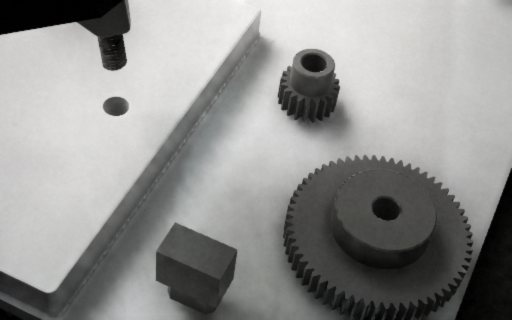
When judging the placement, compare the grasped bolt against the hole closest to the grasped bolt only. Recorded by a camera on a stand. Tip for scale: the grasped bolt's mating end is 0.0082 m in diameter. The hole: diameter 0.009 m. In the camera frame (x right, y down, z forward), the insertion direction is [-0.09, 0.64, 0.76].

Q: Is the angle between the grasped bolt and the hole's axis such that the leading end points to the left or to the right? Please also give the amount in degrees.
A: 6.3° right
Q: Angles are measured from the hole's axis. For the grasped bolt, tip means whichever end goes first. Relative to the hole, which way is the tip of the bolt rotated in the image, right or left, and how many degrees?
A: Right, 6.3 degrees
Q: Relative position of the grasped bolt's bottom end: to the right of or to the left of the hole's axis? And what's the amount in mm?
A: 0 mm
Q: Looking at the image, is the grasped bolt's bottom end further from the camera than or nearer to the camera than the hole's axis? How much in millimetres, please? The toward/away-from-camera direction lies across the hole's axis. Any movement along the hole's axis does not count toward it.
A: 0 mm
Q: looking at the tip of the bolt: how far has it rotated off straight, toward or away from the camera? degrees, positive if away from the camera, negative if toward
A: -4.5°
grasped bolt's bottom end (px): (114, 63)
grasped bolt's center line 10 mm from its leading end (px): (110, 39)
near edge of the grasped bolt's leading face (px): (115, 71)
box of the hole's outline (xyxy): [103, 96, 129, 115]
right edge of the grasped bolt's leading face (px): (127, 62)
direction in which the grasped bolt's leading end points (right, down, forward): [0.02, 0.69, 0.72]
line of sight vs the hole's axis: 43.0°
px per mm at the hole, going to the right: 2.9
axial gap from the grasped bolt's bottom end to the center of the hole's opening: 21 mm
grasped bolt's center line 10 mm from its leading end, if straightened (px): (114, 41)
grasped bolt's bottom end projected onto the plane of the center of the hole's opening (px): (116, 106)
